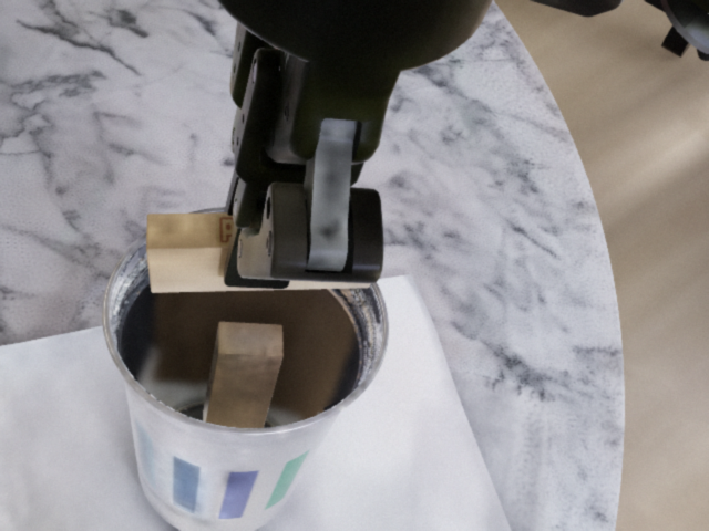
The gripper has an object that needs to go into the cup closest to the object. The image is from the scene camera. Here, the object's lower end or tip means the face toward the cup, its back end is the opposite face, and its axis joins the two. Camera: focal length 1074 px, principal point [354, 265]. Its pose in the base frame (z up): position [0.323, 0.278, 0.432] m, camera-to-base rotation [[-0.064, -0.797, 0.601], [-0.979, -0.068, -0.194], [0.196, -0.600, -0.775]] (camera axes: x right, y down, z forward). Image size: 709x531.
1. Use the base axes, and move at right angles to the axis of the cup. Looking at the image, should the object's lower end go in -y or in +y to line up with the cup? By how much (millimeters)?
+y, 2.6 mm

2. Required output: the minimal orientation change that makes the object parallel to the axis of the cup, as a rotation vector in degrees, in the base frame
[6, 2, 0]

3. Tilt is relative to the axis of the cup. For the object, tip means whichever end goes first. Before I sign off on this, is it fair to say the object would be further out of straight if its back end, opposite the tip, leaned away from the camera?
No

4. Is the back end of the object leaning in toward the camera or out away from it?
toward

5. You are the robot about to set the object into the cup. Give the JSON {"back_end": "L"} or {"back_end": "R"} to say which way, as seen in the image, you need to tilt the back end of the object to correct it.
{"back_end": "R"}

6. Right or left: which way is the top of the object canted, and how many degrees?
Left, 6 degrees

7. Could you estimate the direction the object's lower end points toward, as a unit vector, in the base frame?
[0.03, -0.11, -0.99]

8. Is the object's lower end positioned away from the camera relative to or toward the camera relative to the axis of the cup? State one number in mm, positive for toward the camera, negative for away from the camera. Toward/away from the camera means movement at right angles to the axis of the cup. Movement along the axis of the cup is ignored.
-9.5

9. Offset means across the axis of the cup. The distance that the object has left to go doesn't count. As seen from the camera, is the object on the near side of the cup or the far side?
far

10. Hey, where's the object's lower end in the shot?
[260, 273]

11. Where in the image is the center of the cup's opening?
[249, 312]

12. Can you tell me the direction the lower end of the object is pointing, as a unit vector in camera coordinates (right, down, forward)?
[-0.09, 0.58, 0.81]

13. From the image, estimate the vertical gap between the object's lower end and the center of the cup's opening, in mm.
10.9 mm

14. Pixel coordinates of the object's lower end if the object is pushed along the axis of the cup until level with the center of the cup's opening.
[256, 291]
